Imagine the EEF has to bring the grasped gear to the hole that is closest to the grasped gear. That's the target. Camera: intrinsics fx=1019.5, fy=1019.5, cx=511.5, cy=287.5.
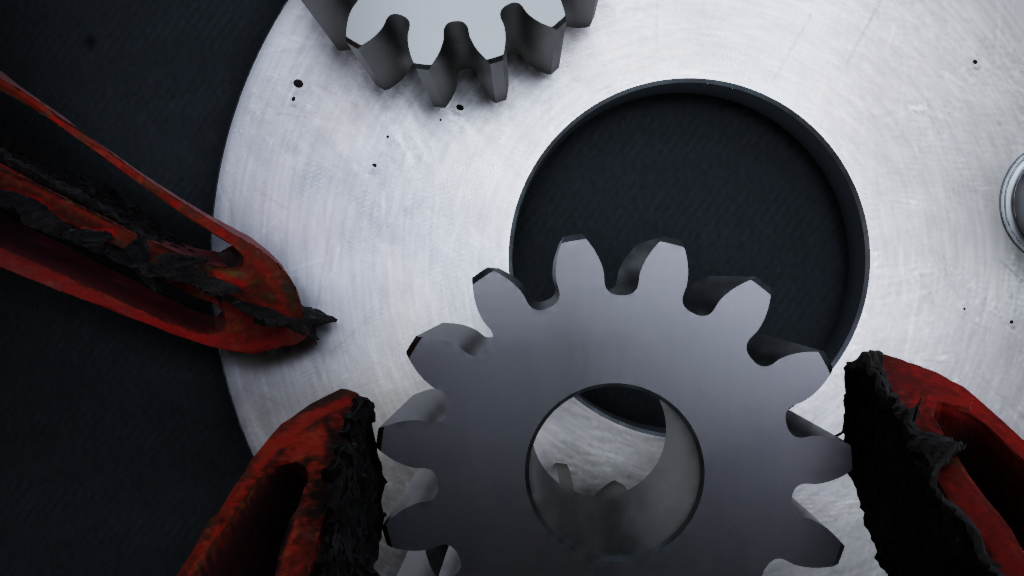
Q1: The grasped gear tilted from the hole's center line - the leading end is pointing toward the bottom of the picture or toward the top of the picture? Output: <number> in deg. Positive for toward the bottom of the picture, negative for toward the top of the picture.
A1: -1

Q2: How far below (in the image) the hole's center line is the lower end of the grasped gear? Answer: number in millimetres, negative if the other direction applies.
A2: +20.4

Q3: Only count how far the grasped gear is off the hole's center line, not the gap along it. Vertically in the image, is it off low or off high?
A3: Low

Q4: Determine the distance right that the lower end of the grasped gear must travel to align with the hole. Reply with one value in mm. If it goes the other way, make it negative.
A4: +15.2

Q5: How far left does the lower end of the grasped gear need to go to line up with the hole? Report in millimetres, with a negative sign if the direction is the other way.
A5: -15.2

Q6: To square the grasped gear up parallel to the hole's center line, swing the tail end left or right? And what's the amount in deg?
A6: 1 degree right

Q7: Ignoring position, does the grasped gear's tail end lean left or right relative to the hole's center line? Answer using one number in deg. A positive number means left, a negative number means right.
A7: +1
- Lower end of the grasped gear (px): [598, 428]
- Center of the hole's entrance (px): [688, 258]
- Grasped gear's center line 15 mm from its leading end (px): [606, 452]
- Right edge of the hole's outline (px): [867, 258]
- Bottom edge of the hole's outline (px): [688, 436]
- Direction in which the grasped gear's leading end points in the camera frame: [0.03, -0.02, 1.00]
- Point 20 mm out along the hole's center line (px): [715, 251]

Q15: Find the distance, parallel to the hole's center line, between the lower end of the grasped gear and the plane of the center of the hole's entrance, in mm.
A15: Unclear when looking along the axis: about 22 to 37 mm. A side view would settle it.
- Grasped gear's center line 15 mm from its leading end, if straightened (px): [609, 448]
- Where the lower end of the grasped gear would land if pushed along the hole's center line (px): [582, 401]
